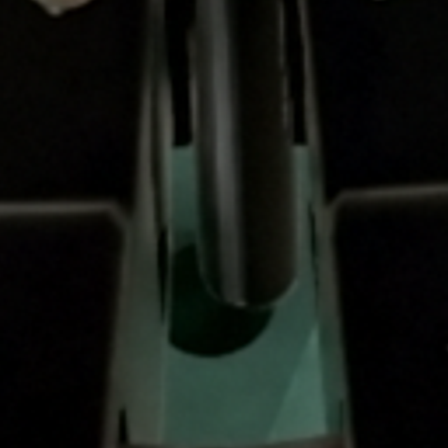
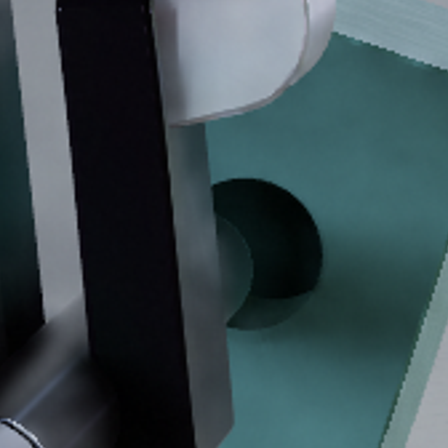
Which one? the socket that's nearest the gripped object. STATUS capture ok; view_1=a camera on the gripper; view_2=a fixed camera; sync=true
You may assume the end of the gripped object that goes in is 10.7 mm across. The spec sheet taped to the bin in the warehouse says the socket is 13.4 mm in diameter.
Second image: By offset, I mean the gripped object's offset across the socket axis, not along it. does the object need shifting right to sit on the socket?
yes
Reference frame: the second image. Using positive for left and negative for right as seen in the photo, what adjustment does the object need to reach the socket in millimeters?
-4.1 mm
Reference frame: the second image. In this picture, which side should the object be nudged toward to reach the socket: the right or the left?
It should be nudged toward the right.
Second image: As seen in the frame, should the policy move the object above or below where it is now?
Above
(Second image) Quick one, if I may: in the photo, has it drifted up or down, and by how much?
Down, 0.7 mm
